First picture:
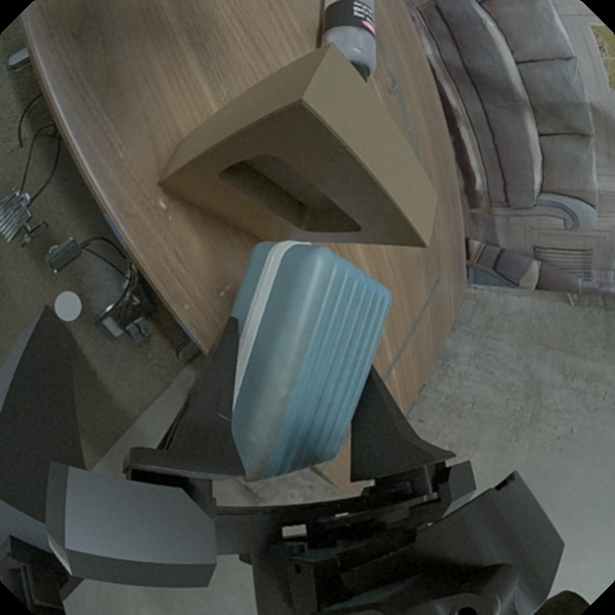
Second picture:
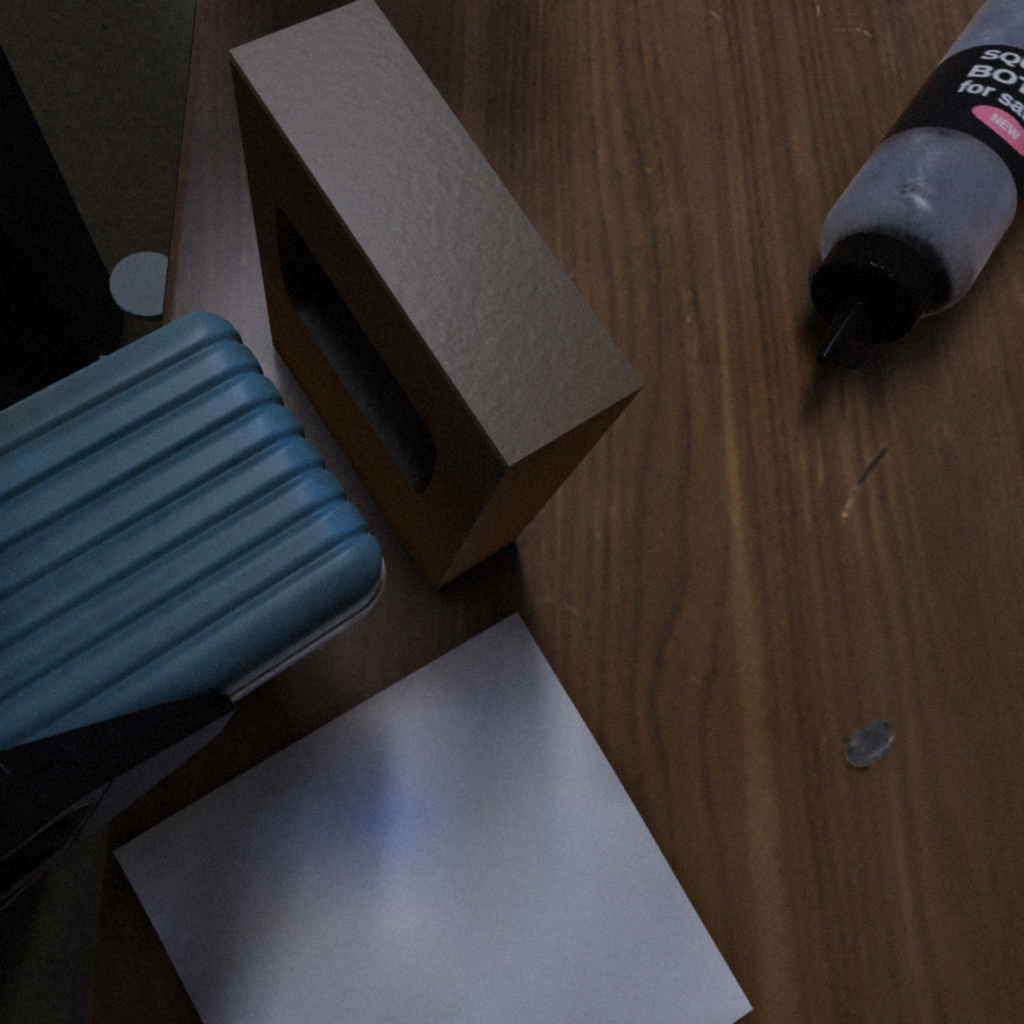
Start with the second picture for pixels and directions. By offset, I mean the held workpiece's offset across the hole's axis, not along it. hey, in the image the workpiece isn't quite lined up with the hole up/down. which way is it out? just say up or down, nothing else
down
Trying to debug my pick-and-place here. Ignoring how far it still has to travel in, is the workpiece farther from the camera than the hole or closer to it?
Closer
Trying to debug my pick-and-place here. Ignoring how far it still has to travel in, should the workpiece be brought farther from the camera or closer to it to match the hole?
Farther
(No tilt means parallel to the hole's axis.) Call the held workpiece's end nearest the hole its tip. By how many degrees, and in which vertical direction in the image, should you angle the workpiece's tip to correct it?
2° down
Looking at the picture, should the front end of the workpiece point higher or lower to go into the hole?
lower
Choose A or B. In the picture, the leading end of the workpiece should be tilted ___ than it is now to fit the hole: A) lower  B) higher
A
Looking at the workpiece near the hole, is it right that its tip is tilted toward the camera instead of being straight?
Yes
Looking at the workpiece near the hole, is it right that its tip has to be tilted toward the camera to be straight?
No
